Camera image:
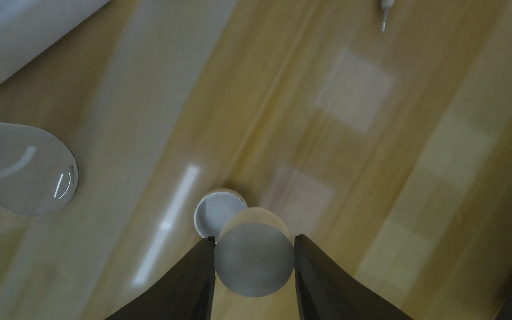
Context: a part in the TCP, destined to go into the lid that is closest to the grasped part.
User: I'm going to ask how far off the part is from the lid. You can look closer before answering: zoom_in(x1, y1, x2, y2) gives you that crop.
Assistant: zoom_in(170, 150, 330, 310)
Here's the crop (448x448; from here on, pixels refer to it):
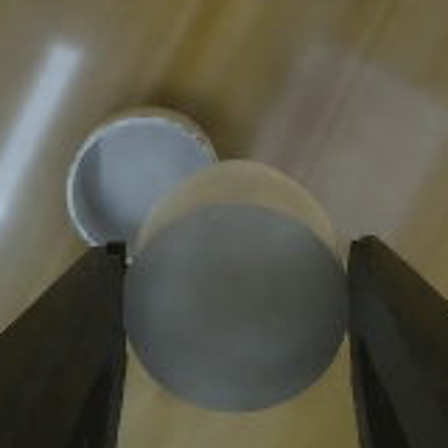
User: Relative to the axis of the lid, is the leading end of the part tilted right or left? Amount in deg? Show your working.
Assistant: Leading end at [237, 234]
20 mm back along its center line: [236, 296]
If it were straight, that would be at [246, 291]
The difference has a component of 9.7 px left
At about 6.54 px/mm, that's 9.7 / 6.54 = 1.5 mm
Its tail end leans asin(1.5 / 20) = 4° that way, so its leading end points right
=> Right, 4°
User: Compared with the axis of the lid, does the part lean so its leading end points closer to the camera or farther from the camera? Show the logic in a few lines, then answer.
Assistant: If it were straight, the part would be seen about 24° from end-on
It's seen about 26° from end-on
Its tail end leans 26 - 24 = 2° farther from the camera, so its leading end points closer to the camera
=> Closer
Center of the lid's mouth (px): [144, 191]
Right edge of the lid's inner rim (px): [215, 192]
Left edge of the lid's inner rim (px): [71, 191]
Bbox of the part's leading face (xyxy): [159, 160, 314, 306]
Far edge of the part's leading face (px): [234, 307]
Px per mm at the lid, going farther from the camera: 4.4
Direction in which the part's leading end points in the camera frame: [0.00, -0.13, 0.99]
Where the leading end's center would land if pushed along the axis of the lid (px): [230, 192]
